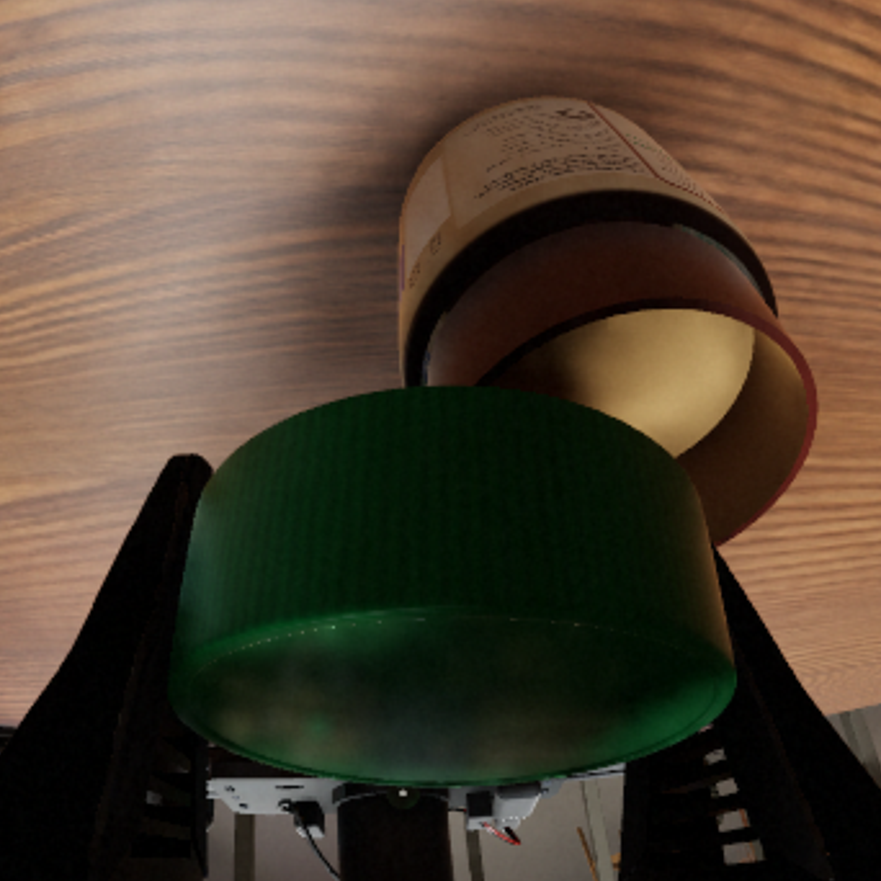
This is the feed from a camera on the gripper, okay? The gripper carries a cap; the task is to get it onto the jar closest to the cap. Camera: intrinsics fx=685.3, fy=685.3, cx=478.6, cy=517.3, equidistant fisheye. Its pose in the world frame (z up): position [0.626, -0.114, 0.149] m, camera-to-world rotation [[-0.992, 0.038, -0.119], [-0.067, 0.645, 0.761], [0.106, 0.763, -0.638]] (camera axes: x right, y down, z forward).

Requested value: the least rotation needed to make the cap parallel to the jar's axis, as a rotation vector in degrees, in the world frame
[6, -4, 0]
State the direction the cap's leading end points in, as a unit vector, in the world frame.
[-0.06, -0.11, -0.99]
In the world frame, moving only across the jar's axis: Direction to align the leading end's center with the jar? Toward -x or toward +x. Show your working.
Move to the right ≈ 28.5 mm, along [-0.96, -0.28, 0.00]
Move further from the camera ≈ 3.1 mm, along [-0.28, 0.96, 0.00]
x: 28.5 × -0.96 + 3.1 × -0.28 = -28.2 mm
So: -x
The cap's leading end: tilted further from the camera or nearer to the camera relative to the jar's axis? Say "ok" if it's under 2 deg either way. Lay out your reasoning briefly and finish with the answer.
Leading end at (449, 565)
20 mm back along its center line: (452, 708)
If it were straight, that would be at (463, 702)
The difference has a component of 6.3 px further from the camera
At about 3.75 px/mm, that's 6.3 / 3.75 = 1.7 mm
Its rear end leans asin(1.7 / 20) = 5° that way, so its leading end points nearer to the camera
So: Nearer
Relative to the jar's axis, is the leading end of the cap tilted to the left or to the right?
Right
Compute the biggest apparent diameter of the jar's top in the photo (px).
396 px
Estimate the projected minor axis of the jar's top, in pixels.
267 px
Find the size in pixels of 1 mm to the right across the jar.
6.7
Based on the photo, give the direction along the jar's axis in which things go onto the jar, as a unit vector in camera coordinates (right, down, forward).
[-0.11, -0.76, 0.64]
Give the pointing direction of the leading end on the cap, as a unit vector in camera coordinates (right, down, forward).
[-0.04, -0.83, 0.56]
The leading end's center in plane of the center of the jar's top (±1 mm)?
No
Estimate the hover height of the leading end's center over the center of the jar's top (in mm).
12.3 mm
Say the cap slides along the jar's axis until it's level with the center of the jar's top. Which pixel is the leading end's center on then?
(442, 497)
